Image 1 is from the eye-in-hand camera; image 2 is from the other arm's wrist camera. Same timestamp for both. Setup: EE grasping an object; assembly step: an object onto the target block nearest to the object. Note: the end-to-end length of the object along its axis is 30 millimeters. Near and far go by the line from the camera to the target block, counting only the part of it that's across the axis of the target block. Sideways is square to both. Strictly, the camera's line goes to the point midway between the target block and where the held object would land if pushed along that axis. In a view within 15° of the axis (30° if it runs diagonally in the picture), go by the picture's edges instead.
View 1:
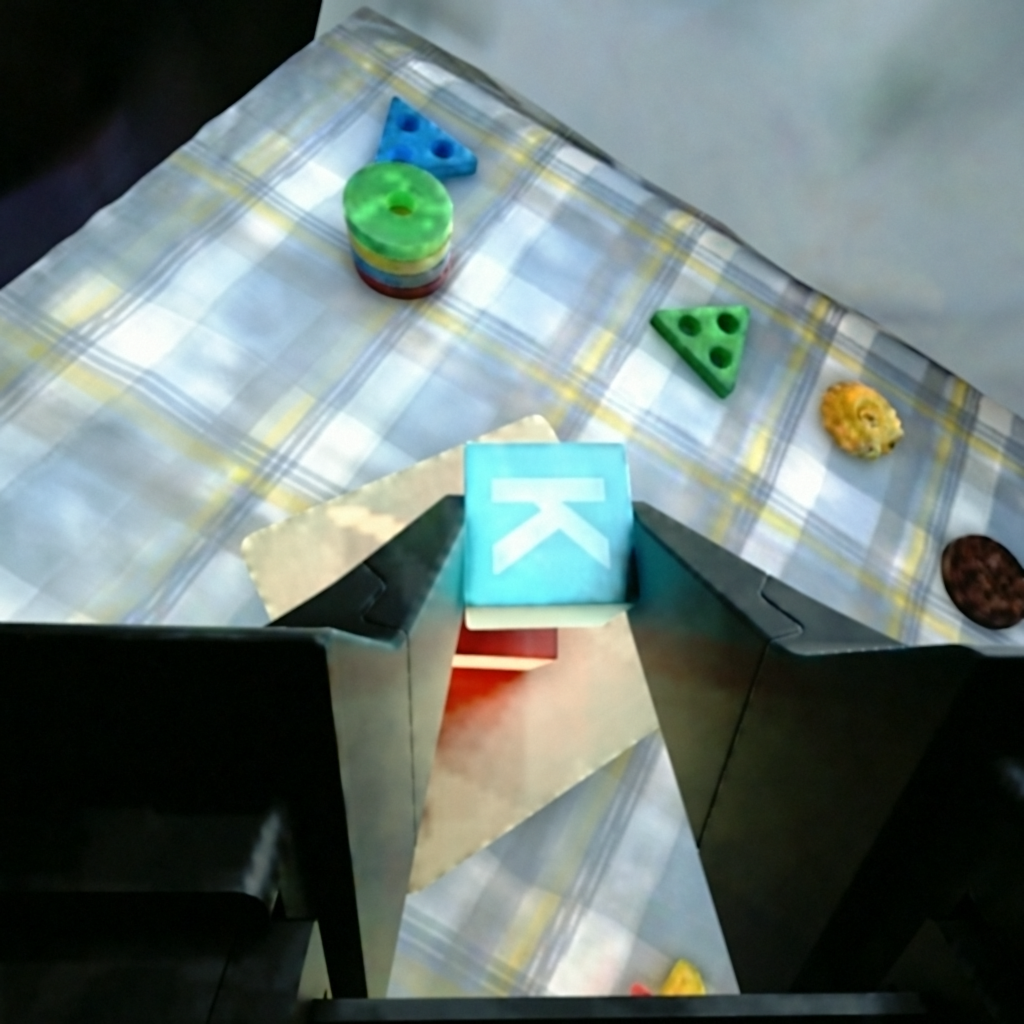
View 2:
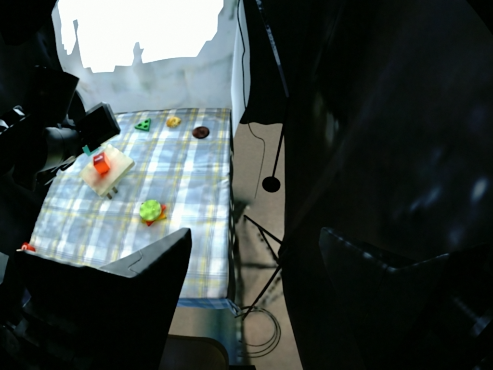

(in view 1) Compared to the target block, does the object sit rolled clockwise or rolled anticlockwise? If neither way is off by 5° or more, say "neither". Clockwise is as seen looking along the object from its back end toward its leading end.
neither
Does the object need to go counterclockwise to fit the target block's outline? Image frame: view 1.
No
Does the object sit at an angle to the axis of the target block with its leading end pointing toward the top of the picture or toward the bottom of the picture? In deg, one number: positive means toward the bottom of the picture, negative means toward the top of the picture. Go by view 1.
-1
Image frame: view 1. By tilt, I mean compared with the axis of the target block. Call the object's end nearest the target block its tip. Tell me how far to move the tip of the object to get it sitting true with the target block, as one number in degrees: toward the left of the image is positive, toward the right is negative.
9°
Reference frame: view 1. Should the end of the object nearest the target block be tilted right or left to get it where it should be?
left
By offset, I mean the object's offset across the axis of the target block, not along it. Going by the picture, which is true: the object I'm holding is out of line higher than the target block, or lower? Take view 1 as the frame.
higher
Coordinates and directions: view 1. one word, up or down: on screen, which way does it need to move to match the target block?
down
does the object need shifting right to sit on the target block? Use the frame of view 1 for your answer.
no
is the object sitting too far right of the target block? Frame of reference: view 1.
yes
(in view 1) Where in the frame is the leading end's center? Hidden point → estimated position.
[533, 560]
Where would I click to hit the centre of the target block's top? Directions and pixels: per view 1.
[503, 599]
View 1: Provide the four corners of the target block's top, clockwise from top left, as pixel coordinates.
[449, 539], [559, 548], [559, 660], [442, 655]
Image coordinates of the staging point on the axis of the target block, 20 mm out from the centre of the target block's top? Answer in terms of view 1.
[521, 582]
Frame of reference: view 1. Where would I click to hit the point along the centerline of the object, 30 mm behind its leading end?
[549, 520]
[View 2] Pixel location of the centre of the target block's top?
[98, 158]
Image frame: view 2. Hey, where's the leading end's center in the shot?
[93, 148]
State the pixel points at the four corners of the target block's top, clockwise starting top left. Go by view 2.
[92, 156], [104, 151], [104, 160], [93, 165]
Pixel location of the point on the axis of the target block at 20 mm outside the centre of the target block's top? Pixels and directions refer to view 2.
[94, 152]
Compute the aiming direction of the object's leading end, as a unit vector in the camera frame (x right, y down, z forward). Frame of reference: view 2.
[0.09, 0.48, 0.87]
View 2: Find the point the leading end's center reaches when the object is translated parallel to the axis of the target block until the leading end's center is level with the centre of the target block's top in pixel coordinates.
[98, 157]
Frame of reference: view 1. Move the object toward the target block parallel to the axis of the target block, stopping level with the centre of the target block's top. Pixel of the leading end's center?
[507, 586]
